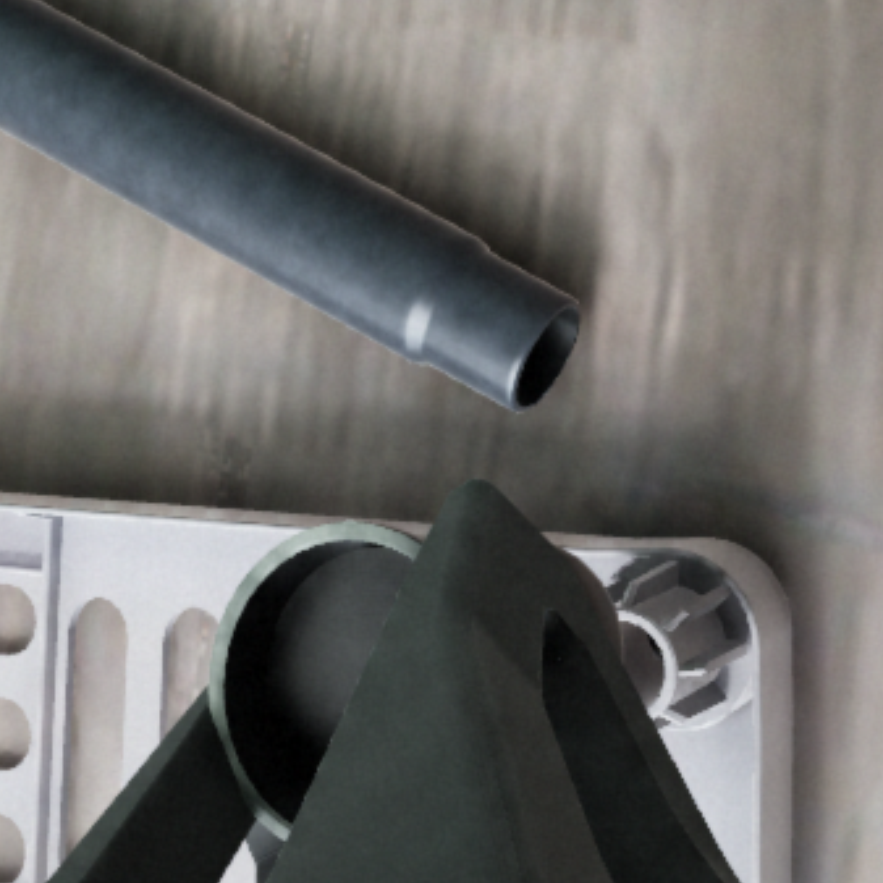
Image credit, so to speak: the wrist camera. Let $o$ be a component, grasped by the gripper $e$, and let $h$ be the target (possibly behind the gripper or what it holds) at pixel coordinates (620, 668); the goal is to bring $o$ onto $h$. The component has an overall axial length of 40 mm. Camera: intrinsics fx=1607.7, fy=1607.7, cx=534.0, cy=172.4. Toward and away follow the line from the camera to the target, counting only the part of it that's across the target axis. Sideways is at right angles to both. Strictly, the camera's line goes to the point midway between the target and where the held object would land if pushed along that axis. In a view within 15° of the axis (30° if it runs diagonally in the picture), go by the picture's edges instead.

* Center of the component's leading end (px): (528, 646)
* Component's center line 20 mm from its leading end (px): (448, 665)
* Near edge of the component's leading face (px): (617, 599)
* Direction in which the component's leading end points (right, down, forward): [0.38, 0.18, 0.91]
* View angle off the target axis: 22 degrees
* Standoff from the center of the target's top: 29.5 mm
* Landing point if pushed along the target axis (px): (620, 603)
